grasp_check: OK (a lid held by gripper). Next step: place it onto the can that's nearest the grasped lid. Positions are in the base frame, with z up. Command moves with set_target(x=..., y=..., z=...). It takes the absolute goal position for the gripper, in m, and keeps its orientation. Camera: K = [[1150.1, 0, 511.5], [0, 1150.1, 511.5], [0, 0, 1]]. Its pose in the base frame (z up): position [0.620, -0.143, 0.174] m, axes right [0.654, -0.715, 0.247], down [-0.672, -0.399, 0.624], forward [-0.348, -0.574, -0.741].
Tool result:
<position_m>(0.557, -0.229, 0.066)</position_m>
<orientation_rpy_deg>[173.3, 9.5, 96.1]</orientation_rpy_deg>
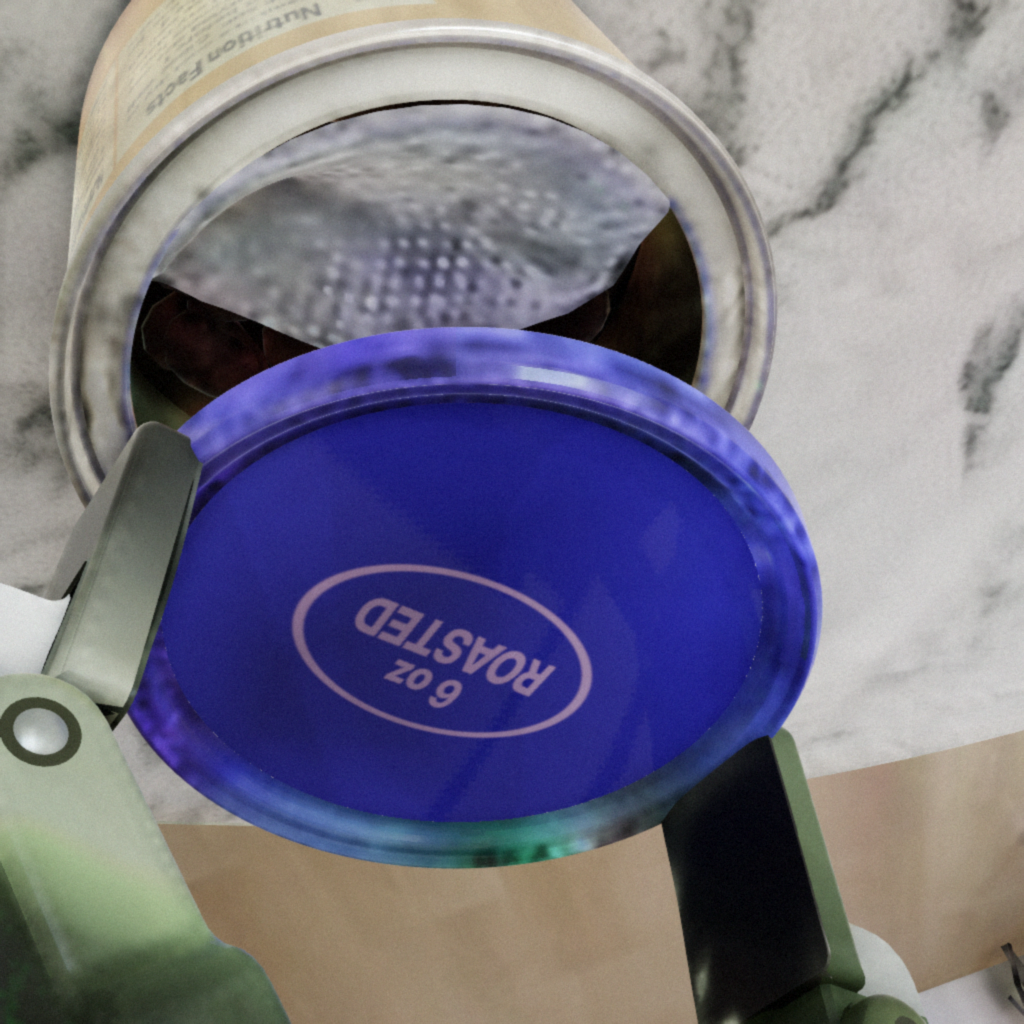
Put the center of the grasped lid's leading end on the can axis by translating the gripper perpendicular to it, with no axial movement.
set_target(x=0.576, y=-0.211, z=0.066)
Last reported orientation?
[173.3, 9.5, 96.1]
